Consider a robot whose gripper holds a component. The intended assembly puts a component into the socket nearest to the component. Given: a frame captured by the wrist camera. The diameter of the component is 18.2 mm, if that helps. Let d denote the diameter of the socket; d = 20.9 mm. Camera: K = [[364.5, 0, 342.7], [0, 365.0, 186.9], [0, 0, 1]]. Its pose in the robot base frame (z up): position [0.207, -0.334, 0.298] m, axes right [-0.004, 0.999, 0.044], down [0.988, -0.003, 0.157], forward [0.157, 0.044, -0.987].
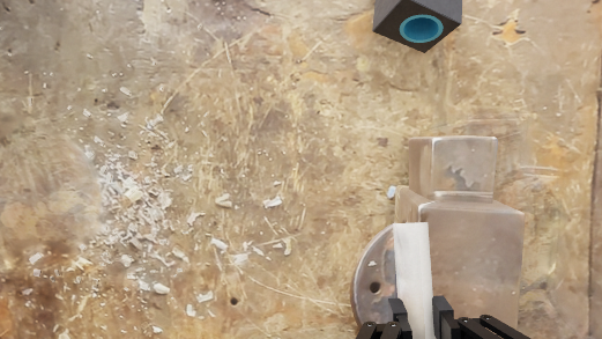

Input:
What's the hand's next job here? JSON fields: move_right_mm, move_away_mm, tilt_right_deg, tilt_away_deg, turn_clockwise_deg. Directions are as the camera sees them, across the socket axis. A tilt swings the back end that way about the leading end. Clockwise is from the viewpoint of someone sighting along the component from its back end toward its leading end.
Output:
{"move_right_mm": -0.2, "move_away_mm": 0.0, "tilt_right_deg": -7, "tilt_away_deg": -12, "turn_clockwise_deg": 0}
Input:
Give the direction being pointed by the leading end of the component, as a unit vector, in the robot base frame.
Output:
[-0.97, -0.05, -0.22]
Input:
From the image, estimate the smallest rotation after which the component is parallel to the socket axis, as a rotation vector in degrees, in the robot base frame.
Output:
[3, -10, -9]
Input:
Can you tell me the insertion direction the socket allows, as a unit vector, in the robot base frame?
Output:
[-0.92, 0.11, -0.38]
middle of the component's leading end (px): [410, 222]
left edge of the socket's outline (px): [403, 29]
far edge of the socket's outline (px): [420, 40]
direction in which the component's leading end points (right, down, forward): [-0.05, -1.00, 0.06]
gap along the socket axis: 0.1188 m
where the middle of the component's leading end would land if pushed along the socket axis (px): [421, 29]
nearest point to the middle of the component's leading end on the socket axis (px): [409, 222]
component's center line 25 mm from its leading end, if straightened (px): [407, 270]
